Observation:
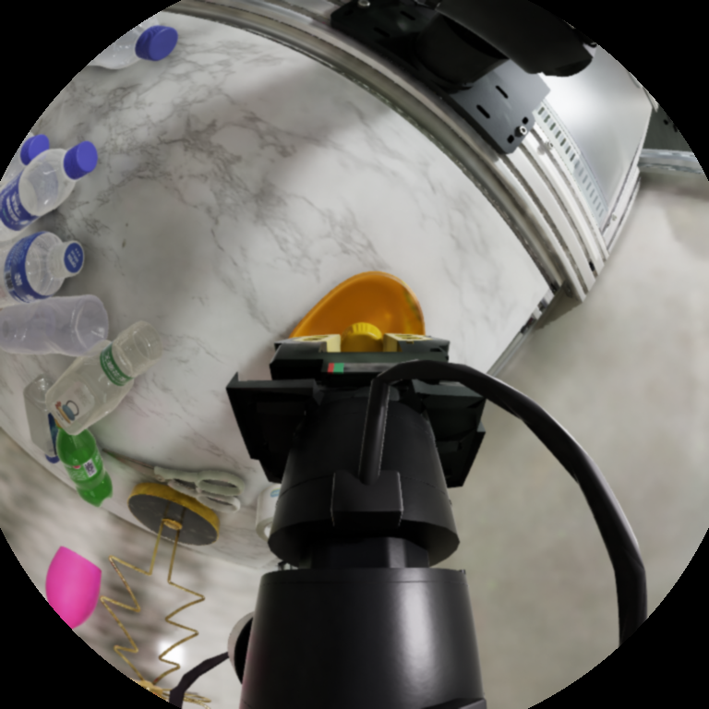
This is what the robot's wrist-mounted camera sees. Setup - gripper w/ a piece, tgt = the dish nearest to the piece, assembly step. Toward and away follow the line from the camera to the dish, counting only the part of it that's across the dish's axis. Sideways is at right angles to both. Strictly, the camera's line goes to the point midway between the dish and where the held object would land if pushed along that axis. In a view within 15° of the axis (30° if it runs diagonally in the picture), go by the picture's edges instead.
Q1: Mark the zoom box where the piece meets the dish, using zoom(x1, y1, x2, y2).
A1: zoom(220, 190, 450, 420)
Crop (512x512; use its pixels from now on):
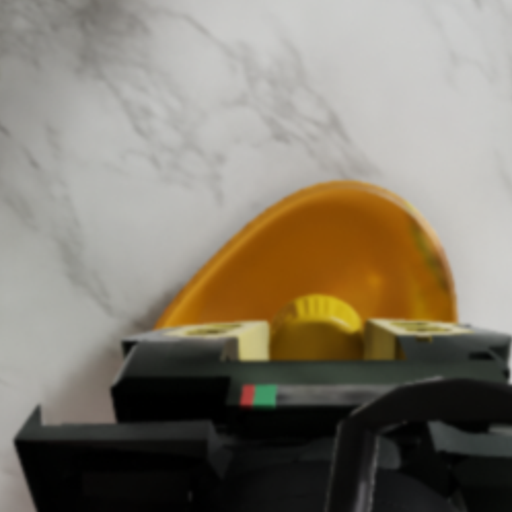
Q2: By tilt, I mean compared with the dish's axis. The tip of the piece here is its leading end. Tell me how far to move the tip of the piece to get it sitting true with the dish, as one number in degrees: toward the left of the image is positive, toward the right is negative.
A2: 14°
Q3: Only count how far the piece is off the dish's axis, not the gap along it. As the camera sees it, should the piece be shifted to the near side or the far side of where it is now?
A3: the far side
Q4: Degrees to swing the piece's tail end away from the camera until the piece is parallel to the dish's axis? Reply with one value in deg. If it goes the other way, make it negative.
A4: -6
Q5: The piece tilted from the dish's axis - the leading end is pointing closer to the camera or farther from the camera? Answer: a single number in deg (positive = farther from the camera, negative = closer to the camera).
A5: -6
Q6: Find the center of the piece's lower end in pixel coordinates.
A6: (316, 335)
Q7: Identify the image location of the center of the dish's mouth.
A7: (315, 350)
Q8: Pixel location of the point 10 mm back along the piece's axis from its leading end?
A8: (316, 353)
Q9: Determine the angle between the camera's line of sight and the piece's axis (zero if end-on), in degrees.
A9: 35
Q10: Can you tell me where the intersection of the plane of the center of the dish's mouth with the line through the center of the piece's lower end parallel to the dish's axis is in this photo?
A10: (312, 327)
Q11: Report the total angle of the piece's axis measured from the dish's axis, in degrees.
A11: 15
